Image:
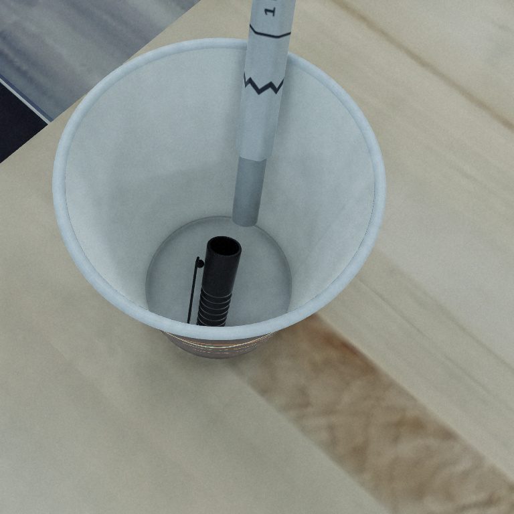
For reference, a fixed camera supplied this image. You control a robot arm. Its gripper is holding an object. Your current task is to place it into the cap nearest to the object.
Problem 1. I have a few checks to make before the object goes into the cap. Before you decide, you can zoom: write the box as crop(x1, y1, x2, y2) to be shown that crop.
crop(160, 120, 310, 270)
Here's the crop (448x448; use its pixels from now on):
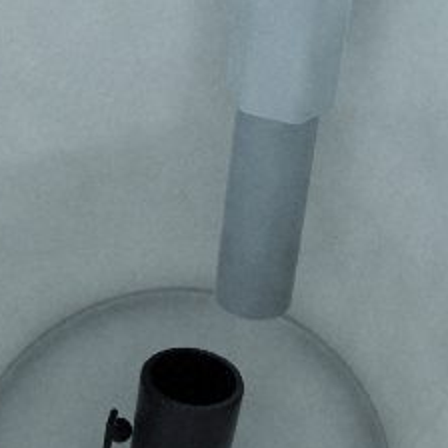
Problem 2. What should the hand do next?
Swing the object's rear end 3° right and 4° away from the camera, pivoting on its leading end. Shift the object 5.1 mm left and 2.3 mm towards the camera. Then slide it straight in.
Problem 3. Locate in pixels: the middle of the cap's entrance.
[193, 378]
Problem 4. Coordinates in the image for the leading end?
[253, 295]
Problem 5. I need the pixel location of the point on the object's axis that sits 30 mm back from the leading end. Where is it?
[284, 67]
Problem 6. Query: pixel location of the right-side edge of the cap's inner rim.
[237, 386]
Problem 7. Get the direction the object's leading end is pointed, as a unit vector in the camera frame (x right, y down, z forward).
[-0.12, 0.74, 0.66]
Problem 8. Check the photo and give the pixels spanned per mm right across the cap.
8.6
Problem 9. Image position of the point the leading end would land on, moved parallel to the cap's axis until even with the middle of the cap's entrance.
[237, 374]
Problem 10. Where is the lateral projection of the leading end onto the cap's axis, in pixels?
[207, 298]
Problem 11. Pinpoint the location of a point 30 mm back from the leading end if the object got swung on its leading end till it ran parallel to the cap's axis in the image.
[299, 59]
